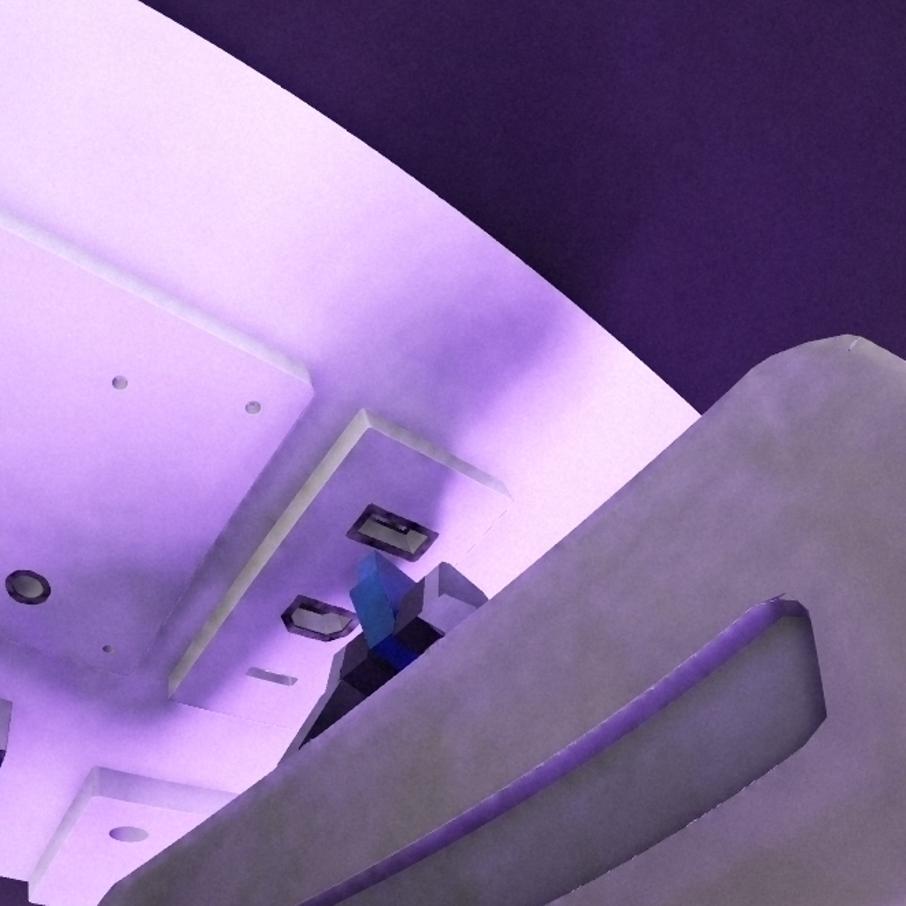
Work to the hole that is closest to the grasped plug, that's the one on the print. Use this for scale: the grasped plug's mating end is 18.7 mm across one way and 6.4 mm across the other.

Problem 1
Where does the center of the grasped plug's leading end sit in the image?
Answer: (392, 577)

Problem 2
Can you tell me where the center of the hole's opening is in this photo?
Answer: (393, 535)

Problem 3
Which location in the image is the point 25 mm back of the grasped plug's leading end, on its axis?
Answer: (398, 644)

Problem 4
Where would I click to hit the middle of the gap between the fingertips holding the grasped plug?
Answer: (412, 622)

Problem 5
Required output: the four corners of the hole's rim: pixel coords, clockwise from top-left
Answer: (372, 512), (429, 537), (413, 555), (356, 532)

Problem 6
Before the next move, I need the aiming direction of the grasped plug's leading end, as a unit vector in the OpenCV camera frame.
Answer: [-0.13, -0.48, 0.87]

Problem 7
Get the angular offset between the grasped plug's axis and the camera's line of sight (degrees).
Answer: 37°

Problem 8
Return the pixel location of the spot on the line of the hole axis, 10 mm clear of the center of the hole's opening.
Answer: (402, 560)

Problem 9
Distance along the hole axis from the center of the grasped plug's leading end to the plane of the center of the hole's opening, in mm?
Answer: 12.4 mm

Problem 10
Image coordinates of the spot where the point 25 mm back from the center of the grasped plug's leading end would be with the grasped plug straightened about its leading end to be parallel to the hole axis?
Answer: (417, 653)

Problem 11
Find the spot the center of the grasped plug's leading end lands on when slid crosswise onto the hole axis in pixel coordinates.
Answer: (405, 567)

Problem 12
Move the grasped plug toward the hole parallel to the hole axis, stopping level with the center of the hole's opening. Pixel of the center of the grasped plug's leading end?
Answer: (381, 545)

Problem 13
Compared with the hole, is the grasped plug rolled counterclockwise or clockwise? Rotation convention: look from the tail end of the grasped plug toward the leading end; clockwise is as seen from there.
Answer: clockwise

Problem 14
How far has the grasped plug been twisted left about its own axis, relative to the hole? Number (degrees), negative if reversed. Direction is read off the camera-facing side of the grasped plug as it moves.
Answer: -11

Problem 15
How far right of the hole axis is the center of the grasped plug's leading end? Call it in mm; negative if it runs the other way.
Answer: -4.0

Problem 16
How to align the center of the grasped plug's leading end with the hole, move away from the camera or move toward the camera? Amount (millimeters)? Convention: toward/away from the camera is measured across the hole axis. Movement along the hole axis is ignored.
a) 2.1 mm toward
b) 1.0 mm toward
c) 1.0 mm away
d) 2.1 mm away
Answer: a

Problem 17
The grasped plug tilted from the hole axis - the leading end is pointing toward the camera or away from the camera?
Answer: away

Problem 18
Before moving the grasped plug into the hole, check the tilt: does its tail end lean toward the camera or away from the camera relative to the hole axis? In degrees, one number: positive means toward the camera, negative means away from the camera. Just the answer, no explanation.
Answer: 11

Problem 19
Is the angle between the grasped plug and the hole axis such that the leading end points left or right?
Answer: right

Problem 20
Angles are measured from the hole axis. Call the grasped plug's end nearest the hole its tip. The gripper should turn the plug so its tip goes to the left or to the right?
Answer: So the tip goes to the left.

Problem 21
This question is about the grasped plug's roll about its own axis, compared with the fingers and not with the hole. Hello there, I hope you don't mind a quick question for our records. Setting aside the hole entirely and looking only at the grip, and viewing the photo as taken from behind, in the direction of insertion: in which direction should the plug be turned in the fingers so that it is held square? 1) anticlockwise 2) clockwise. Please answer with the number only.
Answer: 1

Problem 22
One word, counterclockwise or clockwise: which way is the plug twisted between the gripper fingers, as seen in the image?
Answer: clockwise
